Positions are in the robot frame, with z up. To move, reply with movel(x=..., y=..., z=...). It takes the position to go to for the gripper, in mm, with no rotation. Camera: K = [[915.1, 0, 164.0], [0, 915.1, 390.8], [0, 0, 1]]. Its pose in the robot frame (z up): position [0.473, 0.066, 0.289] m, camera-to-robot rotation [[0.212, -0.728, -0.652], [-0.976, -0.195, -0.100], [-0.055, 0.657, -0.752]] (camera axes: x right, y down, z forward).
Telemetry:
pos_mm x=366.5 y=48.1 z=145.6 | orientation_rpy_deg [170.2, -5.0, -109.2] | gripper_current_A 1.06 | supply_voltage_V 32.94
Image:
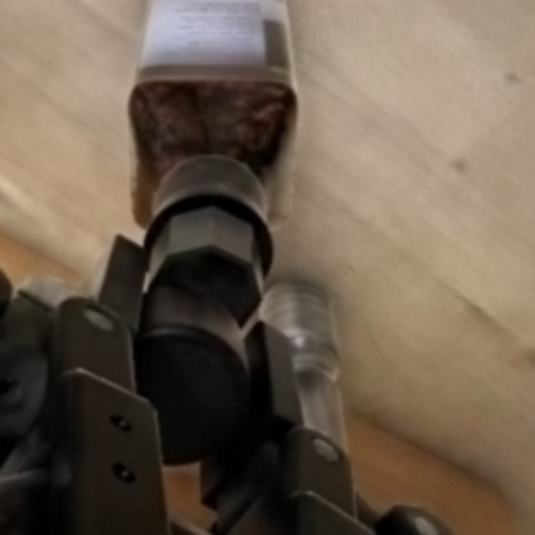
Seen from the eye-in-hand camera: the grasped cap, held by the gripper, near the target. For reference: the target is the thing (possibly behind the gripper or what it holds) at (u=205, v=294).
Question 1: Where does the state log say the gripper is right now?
x=366.5 y=48.1 z=145.6

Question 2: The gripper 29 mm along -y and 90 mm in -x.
movel(x=276.5, y=19.1, z=145.6)
